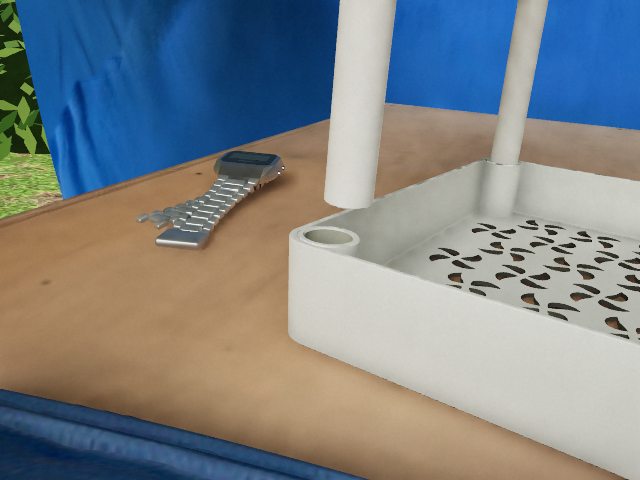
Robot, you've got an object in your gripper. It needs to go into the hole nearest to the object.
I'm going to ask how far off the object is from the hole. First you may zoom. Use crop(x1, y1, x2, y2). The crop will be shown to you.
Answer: crop(180, 40, 430, 290)
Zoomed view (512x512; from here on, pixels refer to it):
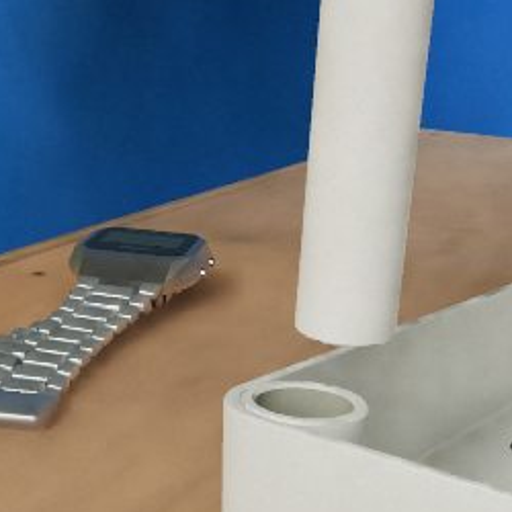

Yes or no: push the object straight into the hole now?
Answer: No. Swing the object's back end 3.7 degrees away from the camera, pivoting on its bottom. Move the object 4.2 mm left and 0.8 mm away from the camera. Then guide it straight in.

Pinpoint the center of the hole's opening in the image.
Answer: [304, 400]

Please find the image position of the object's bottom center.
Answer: [345, 330]

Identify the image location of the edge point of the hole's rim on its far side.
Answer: [306, 385]

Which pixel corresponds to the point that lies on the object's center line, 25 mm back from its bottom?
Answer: [365, 120]

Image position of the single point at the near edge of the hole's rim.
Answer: [302, 417]

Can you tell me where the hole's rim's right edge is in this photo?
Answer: [354, 405]

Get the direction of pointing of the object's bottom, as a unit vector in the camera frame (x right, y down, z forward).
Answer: [-0.07, 0.92, 0.39]

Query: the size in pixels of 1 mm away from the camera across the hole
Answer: 2.6

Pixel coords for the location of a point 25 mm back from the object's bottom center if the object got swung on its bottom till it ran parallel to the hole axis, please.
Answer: [364, 118]

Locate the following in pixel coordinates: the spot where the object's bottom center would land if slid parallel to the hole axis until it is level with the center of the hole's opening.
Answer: [338, 405]
